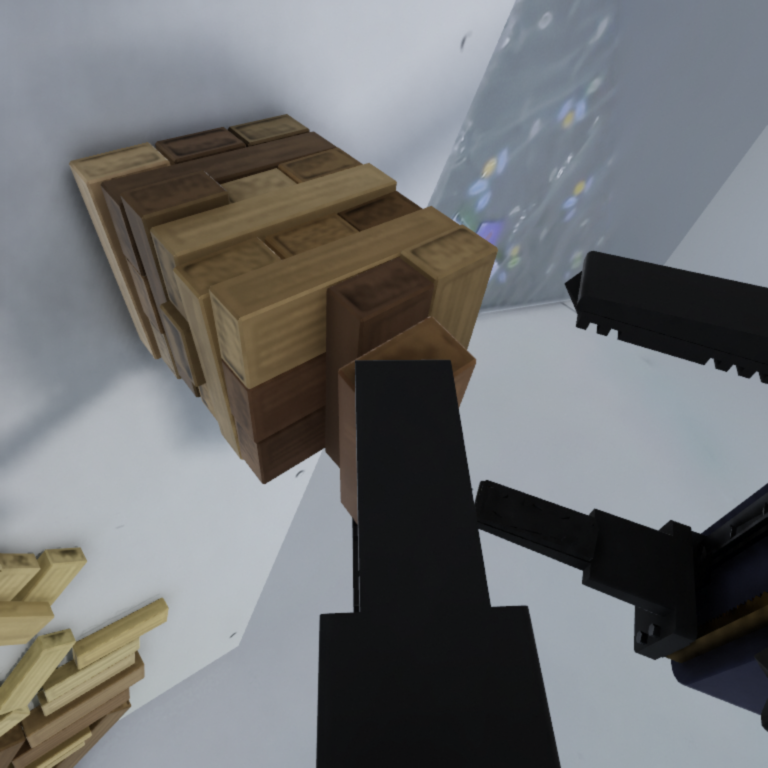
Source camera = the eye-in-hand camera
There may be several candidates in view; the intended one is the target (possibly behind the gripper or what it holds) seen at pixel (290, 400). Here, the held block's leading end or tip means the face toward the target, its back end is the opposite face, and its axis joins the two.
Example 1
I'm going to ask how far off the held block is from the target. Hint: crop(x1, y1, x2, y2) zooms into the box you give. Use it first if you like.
crop(110, 250, 470, 610)
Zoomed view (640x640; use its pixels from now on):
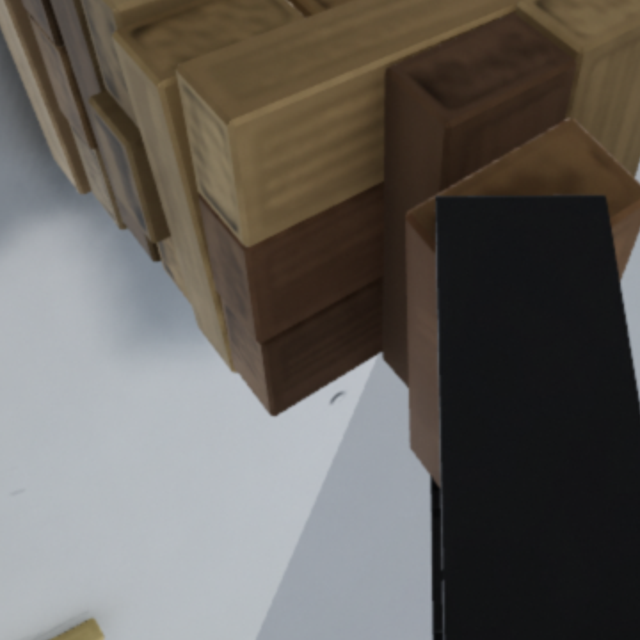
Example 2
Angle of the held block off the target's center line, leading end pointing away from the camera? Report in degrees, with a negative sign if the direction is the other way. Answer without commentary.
-4
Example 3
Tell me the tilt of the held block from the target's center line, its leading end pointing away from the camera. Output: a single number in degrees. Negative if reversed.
-4
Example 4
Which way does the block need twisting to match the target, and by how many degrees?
Clockwise, 7°
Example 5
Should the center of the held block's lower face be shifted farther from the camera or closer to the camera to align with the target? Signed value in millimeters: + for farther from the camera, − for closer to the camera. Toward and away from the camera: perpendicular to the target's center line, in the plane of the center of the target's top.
3
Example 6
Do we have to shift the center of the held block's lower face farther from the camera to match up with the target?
yes
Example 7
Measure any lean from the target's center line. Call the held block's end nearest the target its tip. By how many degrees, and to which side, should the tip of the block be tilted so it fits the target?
4° to the left
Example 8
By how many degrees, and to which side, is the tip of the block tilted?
4° to the right
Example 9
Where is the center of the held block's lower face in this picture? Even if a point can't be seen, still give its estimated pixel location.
(473, 312)
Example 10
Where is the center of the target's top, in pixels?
(320, 267)
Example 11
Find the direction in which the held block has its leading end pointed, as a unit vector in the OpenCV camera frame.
[-0.61, -0.69, 0.39]
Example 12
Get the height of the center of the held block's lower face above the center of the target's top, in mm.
23
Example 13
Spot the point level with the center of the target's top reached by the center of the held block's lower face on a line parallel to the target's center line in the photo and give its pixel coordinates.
(371, 207)
